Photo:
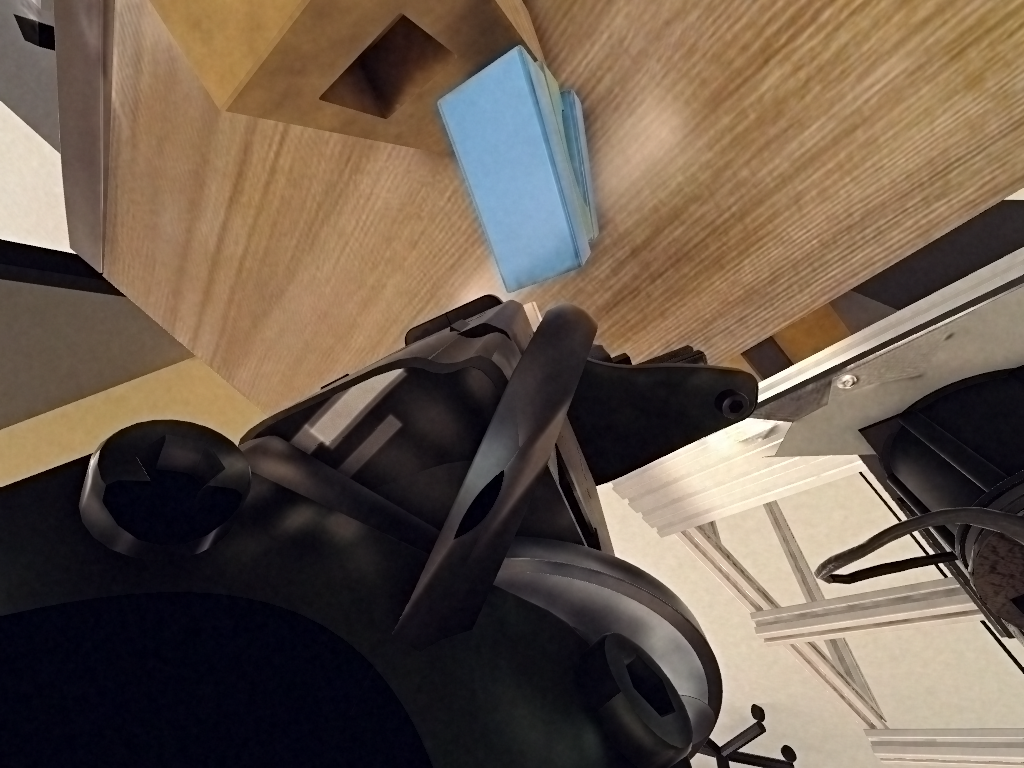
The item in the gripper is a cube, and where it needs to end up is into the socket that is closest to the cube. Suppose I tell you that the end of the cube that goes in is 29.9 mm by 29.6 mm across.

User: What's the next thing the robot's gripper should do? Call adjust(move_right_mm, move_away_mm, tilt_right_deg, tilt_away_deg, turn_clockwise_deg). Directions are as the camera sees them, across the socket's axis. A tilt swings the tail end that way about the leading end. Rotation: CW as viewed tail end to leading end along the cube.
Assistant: adjust(2.8, 2.1, 1, 9, -17)
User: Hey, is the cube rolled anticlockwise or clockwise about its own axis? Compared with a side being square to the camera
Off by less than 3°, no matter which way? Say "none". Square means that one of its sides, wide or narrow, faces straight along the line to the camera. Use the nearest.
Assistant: Anticlockwise
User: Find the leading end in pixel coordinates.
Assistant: (498, 317)
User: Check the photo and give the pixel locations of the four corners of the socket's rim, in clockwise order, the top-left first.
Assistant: (400, 11), (458, 56), (386, 119), (317, 99)
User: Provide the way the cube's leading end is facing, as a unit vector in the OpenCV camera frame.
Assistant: [-0.42, -0.89, -0.17]
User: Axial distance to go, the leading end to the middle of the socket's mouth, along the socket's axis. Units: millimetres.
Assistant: 80.6 mm
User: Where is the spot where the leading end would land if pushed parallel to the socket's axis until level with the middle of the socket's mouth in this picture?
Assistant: (382, 77)
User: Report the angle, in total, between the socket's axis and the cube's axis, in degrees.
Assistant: 10
